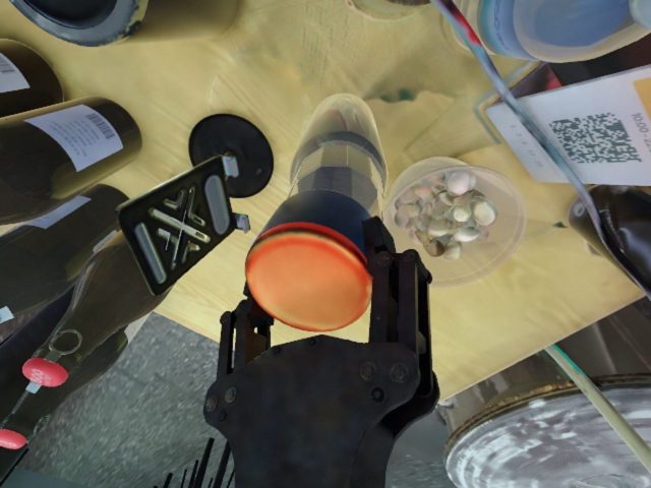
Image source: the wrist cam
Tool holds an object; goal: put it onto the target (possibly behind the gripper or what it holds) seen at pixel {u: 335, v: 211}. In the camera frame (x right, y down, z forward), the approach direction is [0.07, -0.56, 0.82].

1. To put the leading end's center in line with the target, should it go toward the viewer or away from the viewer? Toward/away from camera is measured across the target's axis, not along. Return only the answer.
Toward
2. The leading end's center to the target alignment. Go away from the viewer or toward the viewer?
Toward
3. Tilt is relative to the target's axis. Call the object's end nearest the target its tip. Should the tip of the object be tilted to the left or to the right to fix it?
The tip should be tilted to the left.
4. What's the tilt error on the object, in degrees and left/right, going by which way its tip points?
8° right
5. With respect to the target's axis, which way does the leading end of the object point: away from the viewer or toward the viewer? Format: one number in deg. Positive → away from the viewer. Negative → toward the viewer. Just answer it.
2
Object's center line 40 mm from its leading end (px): x=306, y=285
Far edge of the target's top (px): x=330, y=250
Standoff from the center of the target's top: 11.3 mm
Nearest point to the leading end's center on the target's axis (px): x=334, y=220
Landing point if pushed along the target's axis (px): x=325, y=230
